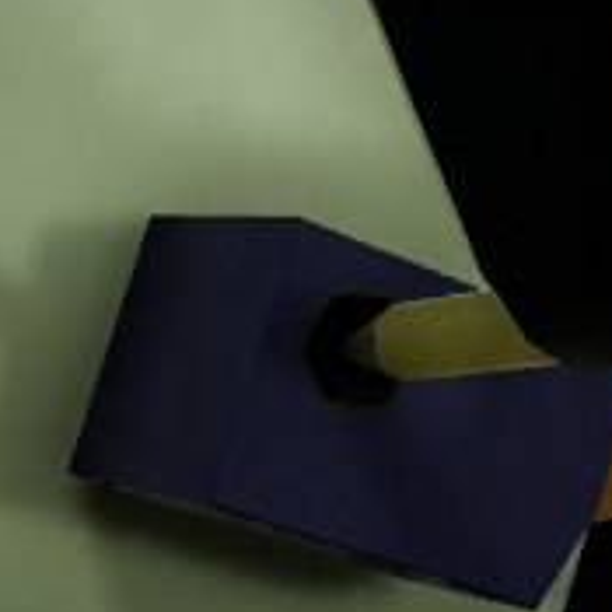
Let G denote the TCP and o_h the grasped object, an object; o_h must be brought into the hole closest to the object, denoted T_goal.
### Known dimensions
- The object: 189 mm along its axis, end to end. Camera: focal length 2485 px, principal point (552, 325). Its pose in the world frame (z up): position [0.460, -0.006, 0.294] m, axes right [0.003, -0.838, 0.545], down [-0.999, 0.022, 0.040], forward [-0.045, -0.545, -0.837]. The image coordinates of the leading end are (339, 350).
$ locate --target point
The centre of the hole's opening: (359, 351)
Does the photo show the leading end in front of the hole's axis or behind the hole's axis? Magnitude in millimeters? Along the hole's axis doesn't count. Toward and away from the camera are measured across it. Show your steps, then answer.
Leading end at (339, 350), hole at (359, 351)
Gap along the axis ≈ 0.9 mm
Pushed straight in, it lands at (335, 350)
Its miss has a component of 24.6 px toward the viewer
Scale that way ≈ 8.43 px/mm
Offset = 24.6 / 8.43 = 2.9 mm
Answer: 2.9 mm in front
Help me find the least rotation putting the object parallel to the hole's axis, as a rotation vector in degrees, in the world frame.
[-8, -7, 0]
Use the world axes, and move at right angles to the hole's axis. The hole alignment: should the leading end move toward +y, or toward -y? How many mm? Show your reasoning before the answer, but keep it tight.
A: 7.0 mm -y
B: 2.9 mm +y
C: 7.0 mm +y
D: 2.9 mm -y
Move toward the bottom of the picture ≈ -0.1 mm, along [-0.99, 0.12, 0.00]
Move away from the viewer ≈ 2.9 mm, along [-0.12, -0.99, 0.00]
y: -0.1 × 0.12 + 2.9 × -0.99 = -2.9 mm
Answer: D
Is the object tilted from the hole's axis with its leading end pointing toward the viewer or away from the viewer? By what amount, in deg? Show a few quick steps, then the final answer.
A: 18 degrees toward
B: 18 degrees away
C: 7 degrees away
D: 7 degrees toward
Leading end at (339, 350)
20 mm back along its center line: (459, 335)
If it were straight, that would be at (436, 360)
The difference has a component of 21.7 px away from the viewer
At about 8.81 px/mm, that's 21.7 / 8.81 = 2.5 mm
Its back end leans asin(2.5 / 20) = 7° that way, so its leading end points toward the viewer
Answer: D
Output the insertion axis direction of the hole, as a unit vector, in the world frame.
[0.00, 0.00, -1.00]
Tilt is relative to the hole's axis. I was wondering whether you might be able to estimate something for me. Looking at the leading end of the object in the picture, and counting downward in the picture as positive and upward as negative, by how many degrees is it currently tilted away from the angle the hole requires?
+8°
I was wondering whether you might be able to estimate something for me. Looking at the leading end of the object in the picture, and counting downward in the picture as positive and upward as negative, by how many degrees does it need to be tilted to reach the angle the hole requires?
-8°
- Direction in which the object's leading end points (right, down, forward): [-0.65, 0.08, 0.75]
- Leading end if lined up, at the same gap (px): (364, 352)
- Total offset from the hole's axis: 2.9 mm
